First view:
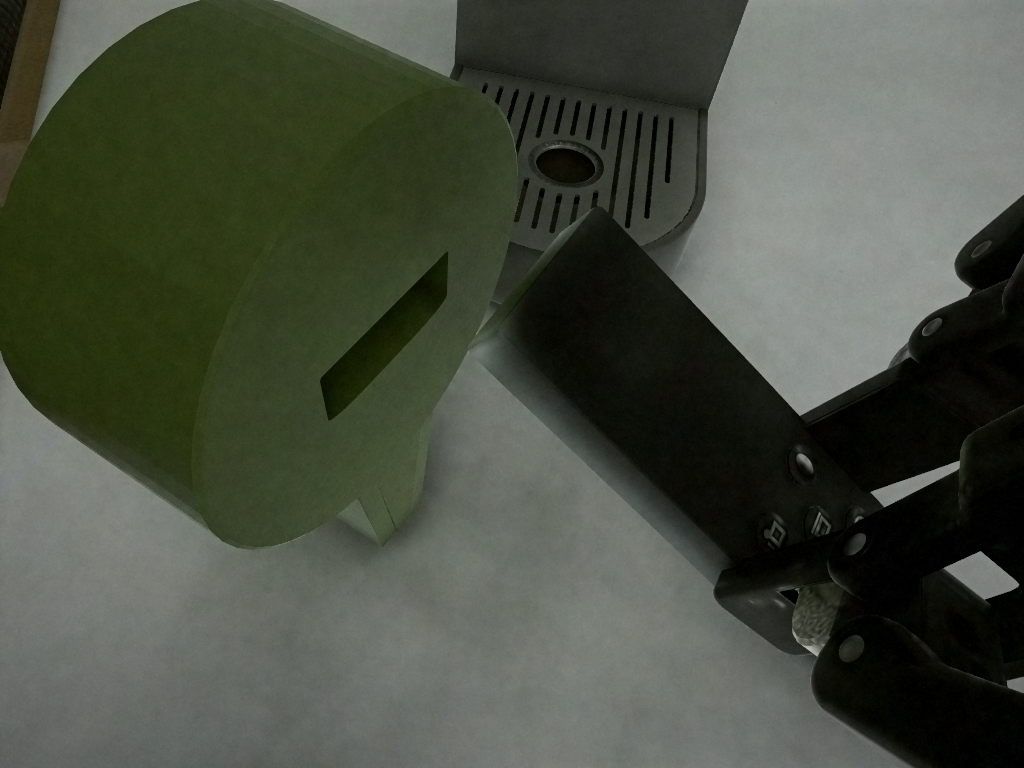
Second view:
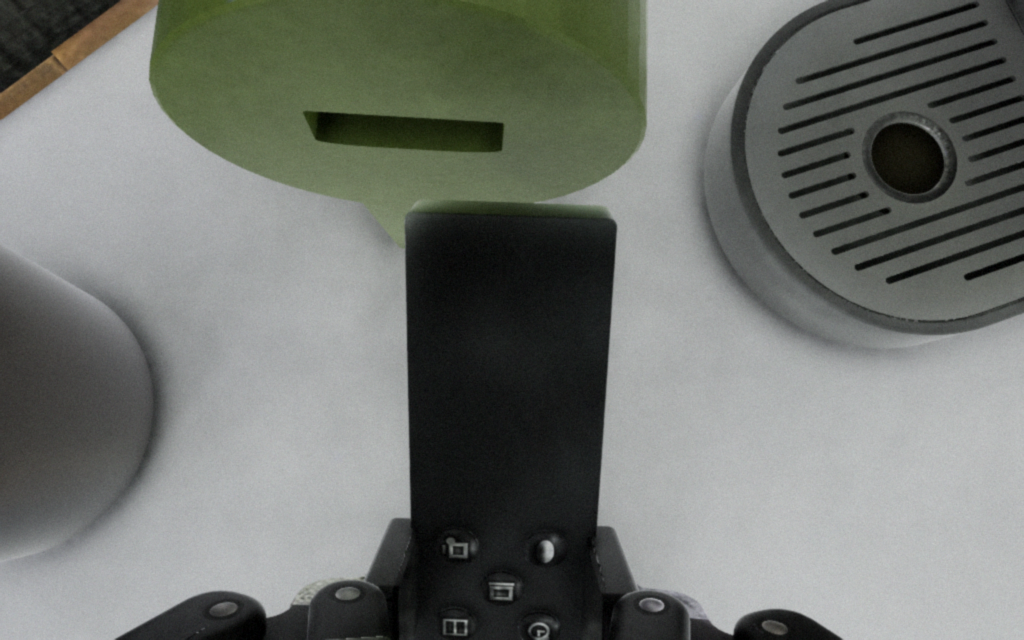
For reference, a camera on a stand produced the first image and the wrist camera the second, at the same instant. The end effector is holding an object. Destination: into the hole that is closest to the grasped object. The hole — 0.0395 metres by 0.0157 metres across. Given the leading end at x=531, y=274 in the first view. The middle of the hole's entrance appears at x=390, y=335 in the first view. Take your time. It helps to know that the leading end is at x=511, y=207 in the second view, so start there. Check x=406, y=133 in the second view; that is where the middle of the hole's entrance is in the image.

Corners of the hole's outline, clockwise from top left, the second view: x=301, y=110, x=504, y=122, x=501, y=154, x=317, y=143
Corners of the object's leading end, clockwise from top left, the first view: x=559, y=231, x=598, y=201, x=495, y=329, x=460, y=351
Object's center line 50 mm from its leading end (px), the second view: x=505, y=443
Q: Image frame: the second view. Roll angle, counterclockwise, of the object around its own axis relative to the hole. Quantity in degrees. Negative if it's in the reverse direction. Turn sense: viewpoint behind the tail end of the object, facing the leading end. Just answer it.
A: +3
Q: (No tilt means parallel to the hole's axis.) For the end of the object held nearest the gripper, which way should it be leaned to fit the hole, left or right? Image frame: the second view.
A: left
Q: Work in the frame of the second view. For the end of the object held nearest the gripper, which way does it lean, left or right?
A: right
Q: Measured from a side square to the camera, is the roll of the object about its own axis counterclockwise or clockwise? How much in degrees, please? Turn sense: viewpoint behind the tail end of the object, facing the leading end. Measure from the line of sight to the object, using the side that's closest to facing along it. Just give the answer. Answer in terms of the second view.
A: Counterclockwise, 1°
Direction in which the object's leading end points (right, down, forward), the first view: [-0.70, -0.68, -0.22]
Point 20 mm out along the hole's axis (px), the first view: x=475, y=383
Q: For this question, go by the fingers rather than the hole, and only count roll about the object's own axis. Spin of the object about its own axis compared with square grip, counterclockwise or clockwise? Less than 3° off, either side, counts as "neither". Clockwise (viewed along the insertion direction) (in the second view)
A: neither
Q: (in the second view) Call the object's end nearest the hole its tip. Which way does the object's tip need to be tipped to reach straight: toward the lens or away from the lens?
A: Away from the lens, by 30°.
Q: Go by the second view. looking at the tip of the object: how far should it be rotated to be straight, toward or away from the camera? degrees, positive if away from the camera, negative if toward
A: +30°
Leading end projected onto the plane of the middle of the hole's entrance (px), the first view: x=454, y=235
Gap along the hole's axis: 18.2 mm
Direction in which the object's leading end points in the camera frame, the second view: [0.03, -0.94, -0.33]
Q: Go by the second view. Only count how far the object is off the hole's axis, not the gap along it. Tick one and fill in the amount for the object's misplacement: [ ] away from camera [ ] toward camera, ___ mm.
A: Toward camera, 11.2 mm
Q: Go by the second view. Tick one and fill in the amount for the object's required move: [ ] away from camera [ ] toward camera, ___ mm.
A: Away from camera, 11.2 mm
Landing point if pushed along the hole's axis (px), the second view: x=515, y=118
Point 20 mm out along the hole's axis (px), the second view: x=400, y=227
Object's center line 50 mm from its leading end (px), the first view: x=696, y=442
